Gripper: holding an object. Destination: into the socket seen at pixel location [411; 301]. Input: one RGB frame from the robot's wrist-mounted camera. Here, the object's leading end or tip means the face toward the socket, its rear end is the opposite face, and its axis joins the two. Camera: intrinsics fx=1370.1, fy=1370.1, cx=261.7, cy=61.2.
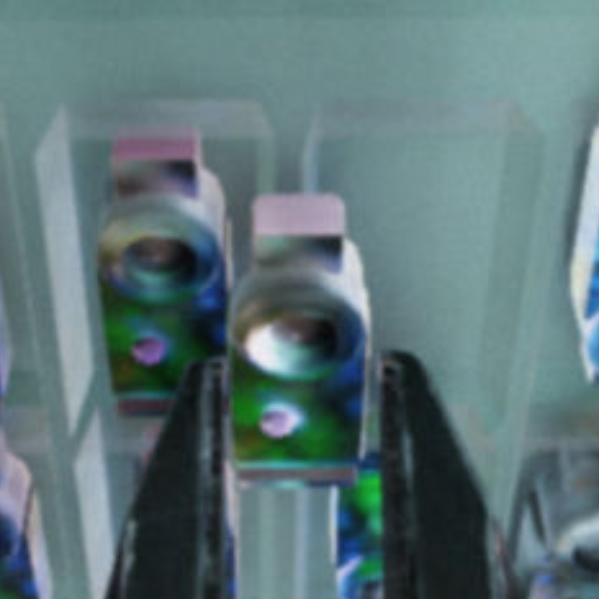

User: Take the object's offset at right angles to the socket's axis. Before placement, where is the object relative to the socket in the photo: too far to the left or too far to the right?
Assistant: It's too far to the left.
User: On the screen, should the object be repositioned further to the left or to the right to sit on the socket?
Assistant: It should be repositioned further to the right.
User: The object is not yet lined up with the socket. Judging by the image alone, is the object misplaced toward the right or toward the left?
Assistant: Toward the left
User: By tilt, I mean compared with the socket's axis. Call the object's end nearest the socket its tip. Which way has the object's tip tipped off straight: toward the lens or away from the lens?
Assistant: Toward the lens, by 2°.
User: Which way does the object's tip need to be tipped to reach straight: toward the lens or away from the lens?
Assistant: Away from the lens, by 2°.
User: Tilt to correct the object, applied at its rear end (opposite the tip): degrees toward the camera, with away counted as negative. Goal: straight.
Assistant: 2°
